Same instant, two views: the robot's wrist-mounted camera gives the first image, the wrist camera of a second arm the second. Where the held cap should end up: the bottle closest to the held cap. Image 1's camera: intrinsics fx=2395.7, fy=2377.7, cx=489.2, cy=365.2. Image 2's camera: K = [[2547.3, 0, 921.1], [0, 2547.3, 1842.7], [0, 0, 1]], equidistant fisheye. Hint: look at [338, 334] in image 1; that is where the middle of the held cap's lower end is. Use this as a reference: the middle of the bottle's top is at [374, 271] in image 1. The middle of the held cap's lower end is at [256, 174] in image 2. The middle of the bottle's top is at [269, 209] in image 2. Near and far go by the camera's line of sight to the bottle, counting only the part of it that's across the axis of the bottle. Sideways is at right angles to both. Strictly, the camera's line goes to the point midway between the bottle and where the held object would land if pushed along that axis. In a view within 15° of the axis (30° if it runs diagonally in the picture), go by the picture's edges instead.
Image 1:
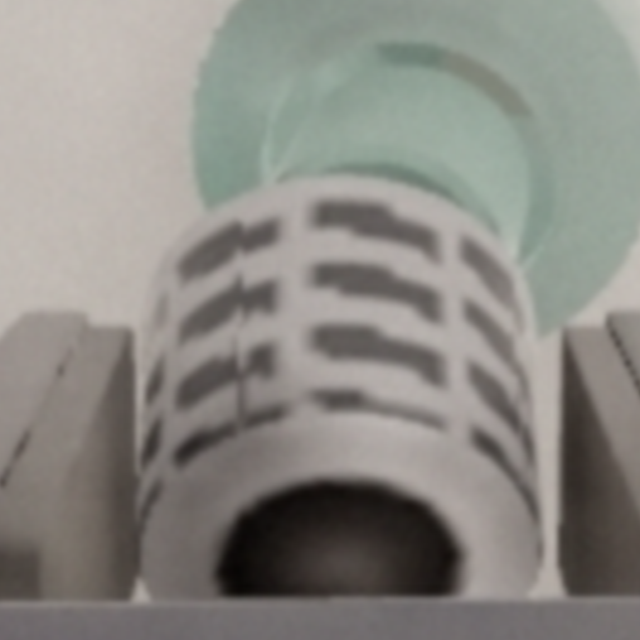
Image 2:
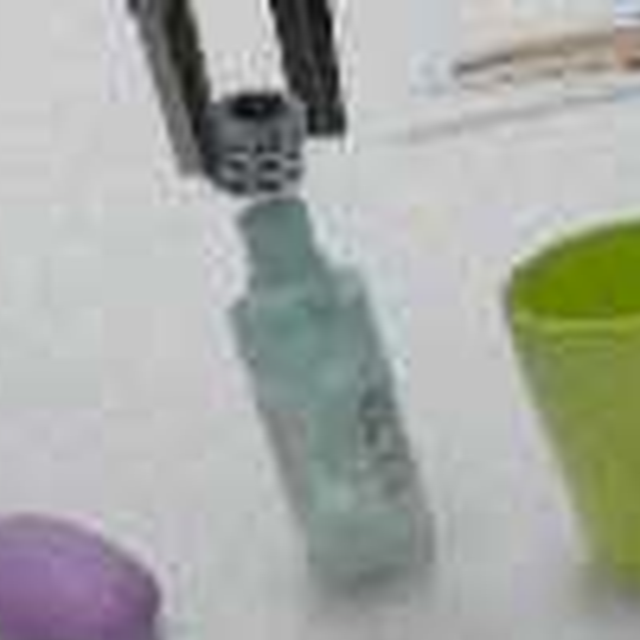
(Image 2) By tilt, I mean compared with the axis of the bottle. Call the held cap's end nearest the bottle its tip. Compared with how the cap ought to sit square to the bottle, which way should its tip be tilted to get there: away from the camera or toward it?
Toward it
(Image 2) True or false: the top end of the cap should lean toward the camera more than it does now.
False
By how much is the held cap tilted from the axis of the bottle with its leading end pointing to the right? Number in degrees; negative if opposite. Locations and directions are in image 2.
-14
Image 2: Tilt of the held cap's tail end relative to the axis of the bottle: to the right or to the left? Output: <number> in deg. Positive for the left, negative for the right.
-14
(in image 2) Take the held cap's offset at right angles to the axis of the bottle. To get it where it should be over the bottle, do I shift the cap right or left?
right
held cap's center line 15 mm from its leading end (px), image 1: [339, 479]
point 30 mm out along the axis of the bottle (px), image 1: [308, 437]
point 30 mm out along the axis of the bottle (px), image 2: [242, 118]
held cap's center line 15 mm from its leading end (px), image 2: [257, 131]
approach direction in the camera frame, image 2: [0.11, 0.48, 0.87]
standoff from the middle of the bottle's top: 12.0 mm
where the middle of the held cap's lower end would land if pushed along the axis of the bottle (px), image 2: [267, 210]
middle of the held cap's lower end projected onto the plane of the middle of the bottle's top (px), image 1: [362, 274]
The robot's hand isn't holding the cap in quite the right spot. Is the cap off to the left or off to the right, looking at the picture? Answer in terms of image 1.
It's off to the left.
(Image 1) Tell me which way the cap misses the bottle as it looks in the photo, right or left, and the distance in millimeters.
Left, 0.7 millimeters
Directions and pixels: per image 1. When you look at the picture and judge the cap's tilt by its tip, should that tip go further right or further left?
The tip should go further right.
